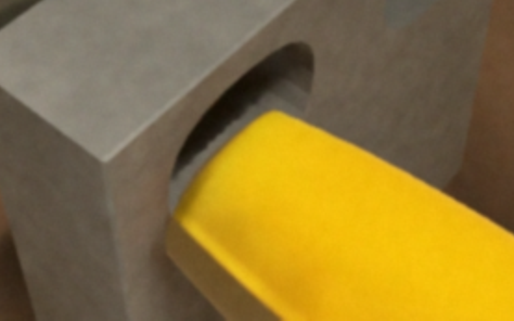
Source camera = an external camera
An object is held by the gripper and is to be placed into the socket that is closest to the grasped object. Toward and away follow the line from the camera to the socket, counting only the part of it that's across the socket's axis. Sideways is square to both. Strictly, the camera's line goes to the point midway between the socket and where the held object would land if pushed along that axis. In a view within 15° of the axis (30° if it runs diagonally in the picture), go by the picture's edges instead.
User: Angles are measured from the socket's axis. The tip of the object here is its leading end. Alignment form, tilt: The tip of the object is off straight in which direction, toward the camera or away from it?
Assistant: The tip is off straight by 5° toward the camera.
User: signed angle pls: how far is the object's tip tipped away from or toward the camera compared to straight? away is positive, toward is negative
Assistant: -5°
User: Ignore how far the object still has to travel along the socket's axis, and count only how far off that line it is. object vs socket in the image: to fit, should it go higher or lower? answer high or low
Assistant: high
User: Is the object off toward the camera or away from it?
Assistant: toward
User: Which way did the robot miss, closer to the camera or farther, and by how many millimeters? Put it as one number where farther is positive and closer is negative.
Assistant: -8.2 mm
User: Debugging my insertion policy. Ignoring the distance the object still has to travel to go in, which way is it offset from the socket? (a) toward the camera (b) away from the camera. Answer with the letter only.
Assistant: a
